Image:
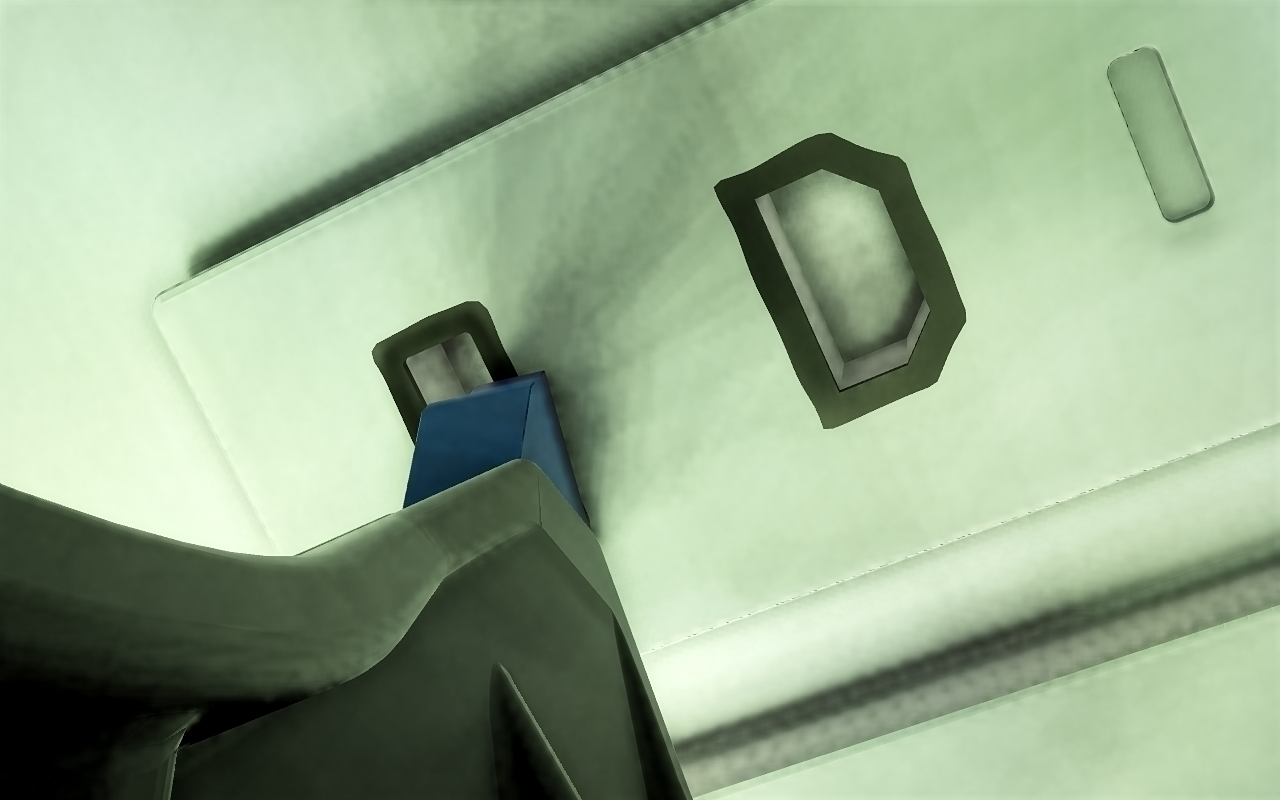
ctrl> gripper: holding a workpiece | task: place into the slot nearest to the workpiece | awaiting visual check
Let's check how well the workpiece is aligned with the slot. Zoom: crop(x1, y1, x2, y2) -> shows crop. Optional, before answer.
crop(290, 220, 800, 730)
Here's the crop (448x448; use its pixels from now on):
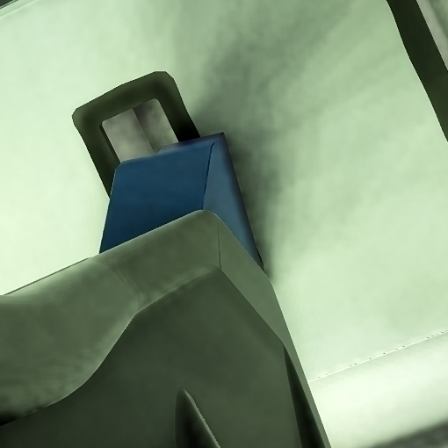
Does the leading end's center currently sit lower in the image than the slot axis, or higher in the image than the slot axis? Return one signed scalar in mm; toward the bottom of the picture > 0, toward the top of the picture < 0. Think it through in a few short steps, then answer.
Leading end at (217, 222), slot at (167, 192)
Gap along the axis ≈ 0.9 mm
Pushed straight in, it lands at (219, 219)
Its miss has a component of 24.0 px toward the bottom of the picture
Scale that way ≈ 9.07 px/mm
Offset = 24.0 / 9.07 = 2.6 mm
=> 2.6
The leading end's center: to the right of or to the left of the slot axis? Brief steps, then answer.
Leading end at (217, 222), slot at (167, 192)
Gap along the axis ≈ 0.9 mm
Pushed straight in, it lands at (219, 219)
Its miss has a component of 51.5 px to the right
Scale that way ≈ 9.17 px/mm
Offset = 51.5 / 9.17 = 5.6 mm
=> Right
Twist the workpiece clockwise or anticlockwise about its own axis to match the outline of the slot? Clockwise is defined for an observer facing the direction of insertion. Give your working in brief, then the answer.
Across its leading end, its midline runs from (187, 228) to (247, 215)
Matched to the slot, that would run from (189, 233) to (245, 210)
So it's rolled about 11° clockwise
=> Anticlockwise
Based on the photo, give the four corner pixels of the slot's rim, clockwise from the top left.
(96, 123), (157, 96), (238, 261), (177, 285)
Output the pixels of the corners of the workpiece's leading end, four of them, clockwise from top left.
(163, 145), (223, 131), (270, 296), (211, 308)
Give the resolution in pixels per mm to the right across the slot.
9.1
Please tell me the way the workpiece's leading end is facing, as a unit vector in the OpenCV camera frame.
[0.11, -0.27, 0.96]
